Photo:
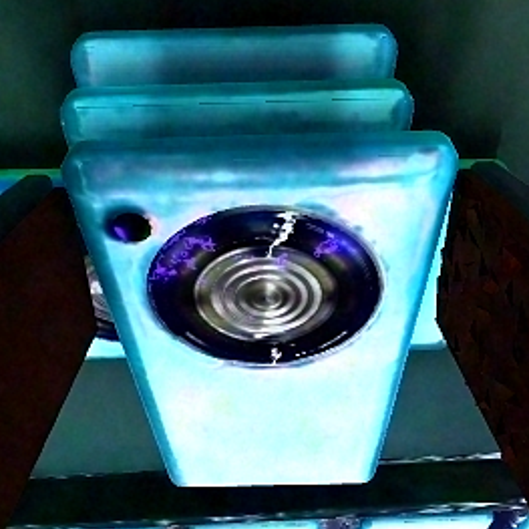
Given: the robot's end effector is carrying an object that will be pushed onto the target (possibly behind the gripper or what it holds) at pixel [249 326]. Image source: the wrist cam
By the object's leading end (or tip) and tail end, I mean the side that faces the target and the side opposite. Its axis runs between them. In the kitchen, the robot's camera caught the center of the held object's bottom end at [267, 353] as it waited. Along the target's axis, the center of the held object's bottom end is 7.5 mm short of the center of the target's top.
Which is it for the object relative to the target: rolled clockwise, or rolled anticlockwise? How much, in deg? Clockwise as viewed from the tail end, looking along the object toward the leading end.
0°
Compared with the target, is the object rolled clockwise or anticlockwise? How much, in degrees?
0°
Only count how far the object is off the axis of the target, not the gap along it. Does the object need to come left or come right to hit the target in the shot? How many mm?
Left, 3.6 mm
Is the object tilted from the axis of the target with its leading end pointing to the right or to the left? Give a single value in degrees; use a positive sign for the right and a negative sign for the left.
1
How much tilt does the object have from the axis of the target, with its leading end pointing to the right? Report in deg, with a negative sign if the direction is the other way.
1
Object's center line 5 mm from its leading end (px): [267, 373]
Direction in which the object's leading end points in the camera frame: [-0.01, -0.75, 0.66]
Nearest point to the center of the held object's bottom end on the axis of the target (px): [250, 354]
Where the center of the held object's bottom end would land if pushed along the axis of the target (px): [266, 325]
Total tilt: 1°
